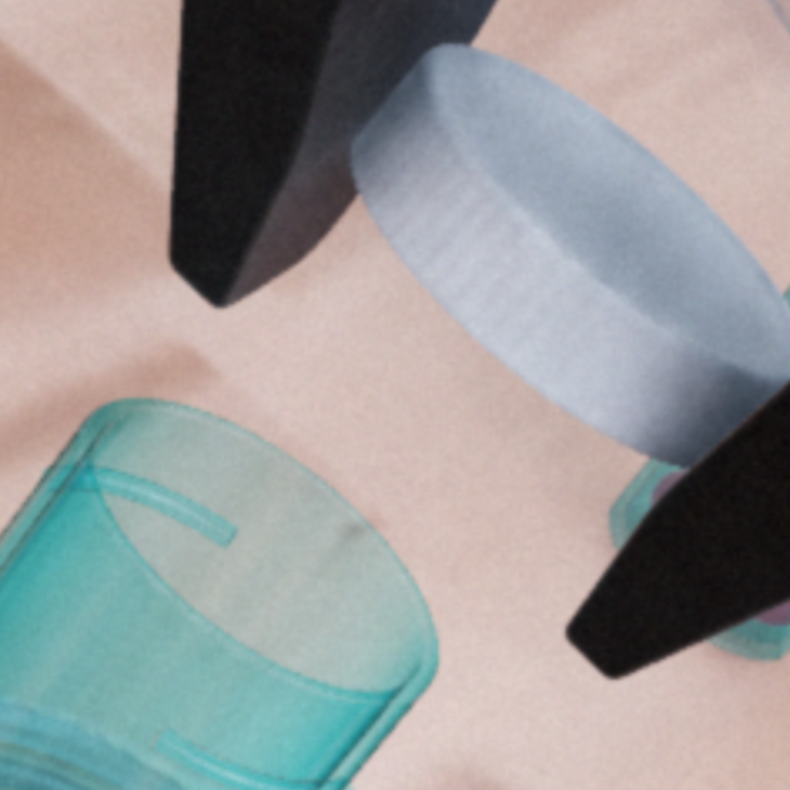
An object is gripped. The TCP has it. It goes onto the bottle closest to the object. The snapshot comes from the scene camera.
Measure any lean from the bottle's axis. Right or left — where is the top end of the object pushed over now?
It is pushed over to the right.
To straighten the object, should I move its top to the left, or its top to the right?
Top to the left
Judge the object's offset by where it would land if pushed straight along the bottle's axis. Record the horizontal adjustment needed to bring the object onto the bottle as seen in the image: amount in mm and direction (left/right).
3.6 mm left
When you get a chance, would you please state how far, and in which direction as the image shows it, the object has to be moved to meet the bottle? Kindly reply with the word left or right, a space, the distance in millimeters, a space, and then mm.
left 3.6 mm
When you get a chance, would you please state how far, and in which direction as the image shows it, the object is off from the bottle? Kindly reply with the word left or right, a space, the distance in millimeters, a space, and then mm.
right 3.6 mm
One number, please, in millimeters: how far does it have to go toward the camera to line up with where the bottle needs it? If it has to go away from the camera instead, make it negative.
+11.0 mm
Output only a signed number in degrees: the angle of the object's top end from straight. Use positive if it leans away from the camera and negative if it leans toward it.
4
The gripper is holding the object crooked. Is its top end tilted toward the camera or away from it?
away
